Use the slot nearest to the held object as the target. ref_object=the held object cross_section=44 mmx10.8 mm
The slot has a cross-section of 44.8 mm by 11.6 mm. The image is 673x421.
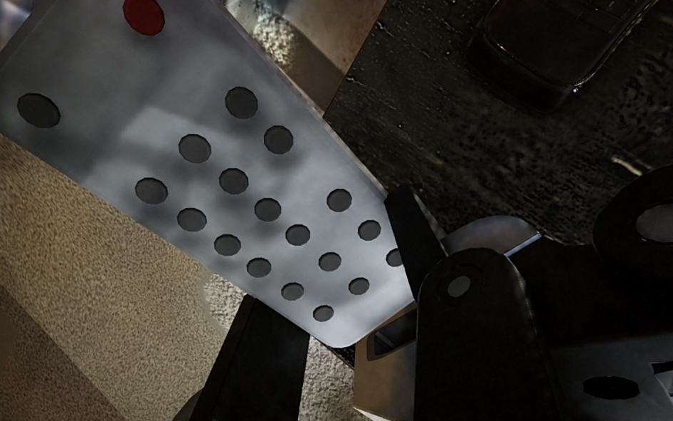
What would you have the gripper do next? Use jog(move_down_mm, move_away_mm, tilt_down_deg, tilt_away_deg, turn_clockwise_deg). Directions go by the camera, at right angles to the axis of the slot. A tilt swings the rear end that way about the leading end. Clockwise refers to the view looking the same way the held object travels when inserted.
jog(-2.5, 9.7, 0, 8, 11)

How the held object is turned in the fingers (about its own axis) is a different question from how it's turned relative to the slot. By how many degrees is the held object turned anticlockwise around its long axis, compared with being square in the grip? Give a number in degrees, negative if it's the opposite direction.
6
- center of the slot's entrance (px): [420, 320]
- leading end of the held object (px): [391, 304]
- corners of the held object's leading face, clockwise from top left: [342, 327], [434, 258], [447, 278], [347, 351]
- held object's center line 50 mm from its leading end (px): [272, 202]
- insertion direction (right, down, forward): [0.68, 0.65, 0.34]
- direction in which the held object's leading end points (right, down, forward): [0.62, 0.63, 0.47]
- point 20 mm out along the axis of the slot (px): [385, 289]
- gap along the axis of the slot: 21.4 mm
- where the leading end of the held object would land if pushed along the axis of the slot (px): [431, 339]
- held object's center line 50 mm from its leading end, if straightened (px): [268, 198]
